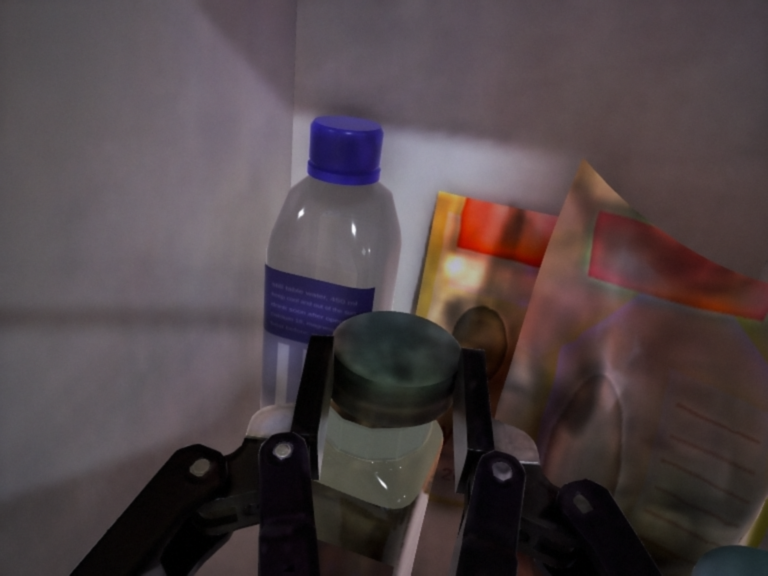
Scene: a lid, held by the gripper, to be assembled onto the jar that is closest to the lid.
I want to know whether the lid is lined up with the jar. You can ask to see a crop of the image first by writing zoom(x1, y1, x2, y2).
zoom(270, 280, 500, 510)
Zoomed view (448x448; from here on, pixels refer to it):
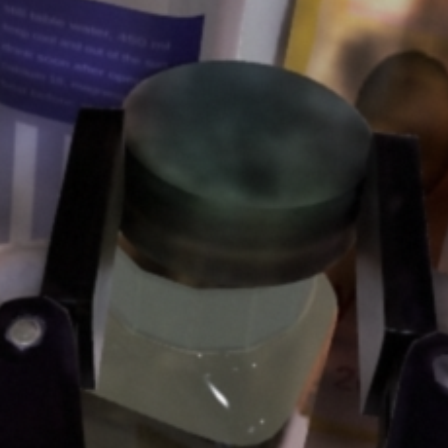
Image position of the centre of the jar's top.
[209, 218]
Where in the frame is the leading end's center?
[234, 199]
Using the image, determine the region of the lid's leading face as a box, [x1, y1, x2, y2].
[107, 128, 359, 288]
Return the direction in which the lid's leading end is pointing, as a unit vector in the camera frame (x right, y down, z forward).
[-0.13, 0.88, 0.45]
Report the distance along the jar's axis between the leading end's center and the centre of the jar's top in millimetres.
2.1 mm
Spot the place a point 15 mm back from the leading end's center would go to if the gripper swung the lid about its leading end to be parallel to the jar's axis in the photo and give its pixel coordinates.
[244, 128]
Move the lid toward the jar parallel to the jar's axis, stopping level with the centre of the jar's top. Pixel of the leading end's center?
[232, 209]
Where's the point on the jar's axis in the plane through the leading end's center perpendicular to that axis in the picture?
[210, 208]
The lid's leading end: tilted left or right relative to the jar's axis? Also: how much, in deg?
left, 1°
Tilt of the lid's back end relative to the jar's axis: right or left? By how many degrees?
right, 1°
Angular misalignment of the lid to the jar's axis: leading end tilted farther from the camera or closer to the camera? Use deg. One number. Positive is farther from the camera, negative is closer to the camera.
0
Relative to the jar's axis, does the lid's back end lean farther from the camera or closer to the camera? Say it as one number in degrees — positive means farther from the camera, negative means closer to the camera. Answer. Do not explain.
0
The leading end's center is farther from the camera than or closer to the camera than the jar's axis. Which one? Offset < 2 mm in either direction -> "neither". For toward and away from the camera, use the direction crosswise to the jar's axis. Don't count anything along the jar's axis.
farther
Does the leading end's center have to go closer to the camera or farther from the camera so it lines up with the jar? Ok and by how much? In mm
closer, 3.3 mm
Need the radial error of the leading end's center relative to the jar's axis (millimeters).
5.1 mm
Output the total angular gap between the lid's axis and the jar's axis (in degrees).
1°
